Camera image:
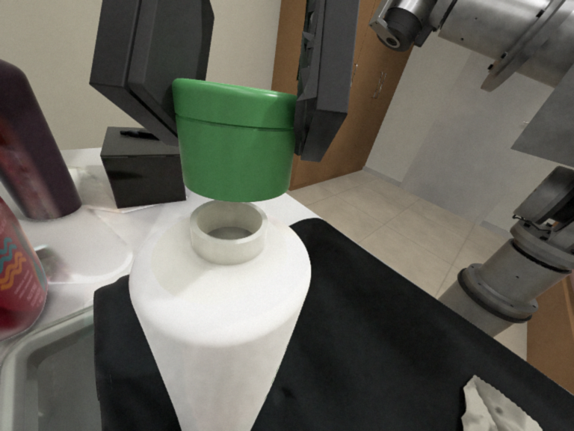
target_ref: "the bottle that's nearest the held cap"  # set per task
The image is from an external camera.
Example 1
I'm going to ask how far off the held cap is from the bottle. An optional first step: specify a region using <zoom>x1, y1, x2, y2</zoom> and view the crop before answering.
<zoom>140, 20, 410, 290</zoom>
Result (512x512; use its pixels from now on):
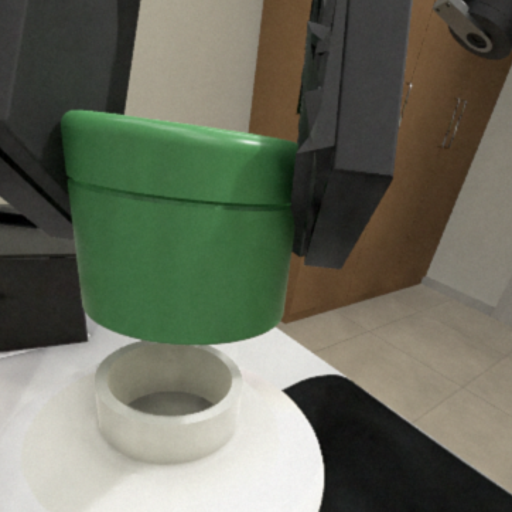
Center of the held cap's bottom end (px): (188, 304)
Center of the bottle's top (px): (172, 375)
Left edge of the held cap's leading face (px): (85, 299)
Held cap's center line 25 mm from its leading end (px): (190, 131)
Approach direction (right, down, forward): [-0.17, 0.81, 0.57]
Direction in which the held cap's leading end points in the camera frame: [-0.12, 0.87, 0.48]
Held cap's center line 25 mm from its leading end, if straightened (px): (197, 133)
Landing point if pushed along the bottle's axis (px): (185, 372)

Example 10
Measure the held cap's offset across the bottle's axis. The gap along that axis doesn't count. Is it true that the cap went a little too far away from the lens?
Yes

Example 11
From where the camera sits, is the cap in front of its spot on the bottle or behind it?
behind

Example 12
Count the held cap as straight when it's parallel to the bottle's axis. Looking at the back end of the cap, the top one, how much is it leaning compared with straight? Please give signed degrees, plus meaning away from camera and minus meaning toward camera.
+7°
